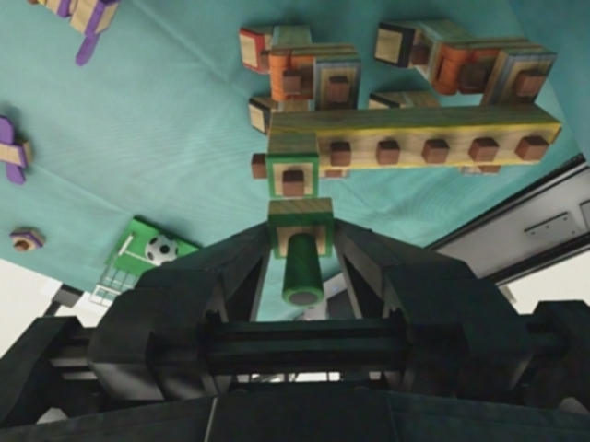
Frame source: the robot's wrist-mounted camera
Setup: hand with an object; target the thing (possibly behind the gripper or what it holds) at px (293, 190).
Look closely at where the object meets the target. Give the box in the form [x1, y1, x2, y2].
[260, 160, 410, 310]
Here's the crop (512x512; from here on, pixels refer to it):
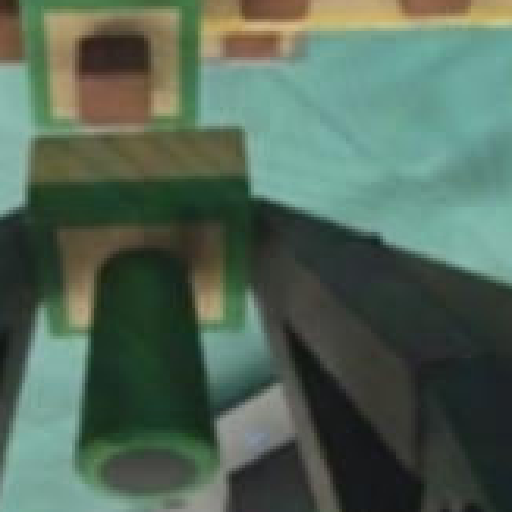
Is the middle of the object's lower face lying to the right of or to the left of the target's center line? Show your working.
Leading end at x=141, y=197, target at x=113, y=103
Gap along the axis ≈ 24.3 mm
Pushed straight on, it lands at x=138, y=101
Its miss has a component of 25.0 px to the right
Scale that way ≈ 5.76 px/mm
Offset = 25.0 / 5.76 = 4.3 mm
Answer: right
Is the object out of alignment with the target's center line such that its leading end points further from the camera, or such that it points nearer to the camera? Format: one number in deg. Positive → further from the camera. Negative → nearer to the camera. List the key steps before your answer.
If it were straight, the object would be seen about 43° from end-on
It's seen about 48° from end-on
Its rear end leans 48 - 43 = 5° further from the camera, so its leading end points nearer to the camera
Answer: -5
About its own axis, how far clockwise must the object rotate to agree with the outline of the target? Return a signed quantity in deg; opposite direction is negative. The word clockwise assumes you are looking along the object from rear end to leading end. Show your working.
Across its leading end, its midline runs from x=41, y=201 to x=242, y=192
Matched to the target, that would run from x=40, y=199 to x=241, y=194
So it's rolled about 2° anticlockwise
Answer: 2
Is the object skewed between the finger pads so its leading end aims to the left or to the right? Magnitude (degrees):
0 degrees
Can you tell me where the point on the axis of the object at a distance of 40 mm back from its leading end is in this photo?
x=146, y=423
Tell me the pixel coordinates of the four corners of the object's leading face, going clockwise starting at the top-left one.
x=28, y=130, x=245, y=120, x=239, y=256, x=51, y=263
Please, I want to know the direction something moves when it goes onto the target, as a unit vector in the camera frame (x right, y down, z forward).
[0.00, -0.69, 0.73]
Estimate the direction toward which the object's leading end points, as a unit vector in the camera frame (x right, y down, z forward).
[0.00, -0.75, 0.66]
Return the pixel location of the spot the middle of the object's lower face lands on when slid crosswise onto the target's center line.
x=113, y=199
